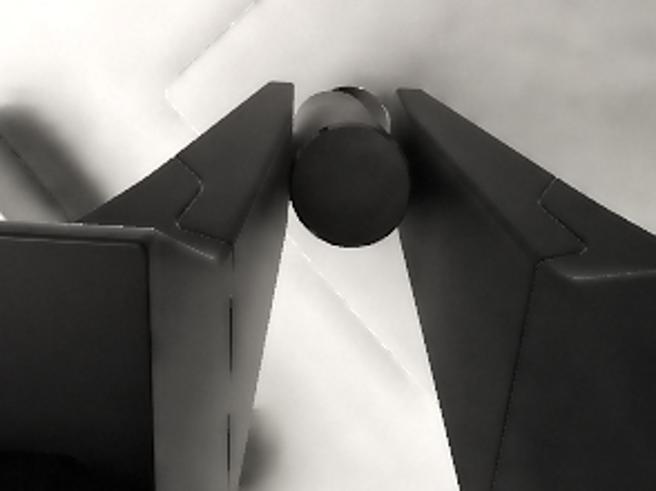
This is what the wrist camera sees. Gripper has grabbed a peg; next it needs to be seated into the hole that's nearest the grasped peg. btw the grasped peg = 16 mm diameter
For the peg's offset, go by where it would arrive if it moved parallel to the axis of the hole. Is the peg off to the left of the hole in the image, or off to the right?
It's off to the left.
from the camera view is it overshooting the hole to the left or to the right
to the left
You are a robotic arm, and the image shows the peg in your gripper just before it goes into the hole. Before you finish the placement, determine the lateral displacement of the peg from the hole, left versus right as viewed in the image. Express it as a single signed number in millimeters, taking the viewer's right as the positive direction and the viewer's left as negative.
-3 mm
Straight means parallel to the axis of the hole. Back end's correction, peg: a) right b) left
b
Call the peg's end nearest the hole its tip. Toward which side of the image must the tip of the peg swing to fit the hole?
Right
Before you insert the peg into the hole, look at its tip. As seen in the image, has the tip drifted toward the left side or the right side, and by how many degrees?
The left side, 4 degrees
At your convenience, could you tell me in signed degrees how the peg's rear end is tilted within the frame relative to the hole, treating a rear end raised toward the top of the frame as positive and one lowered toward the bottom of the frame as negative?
-2°
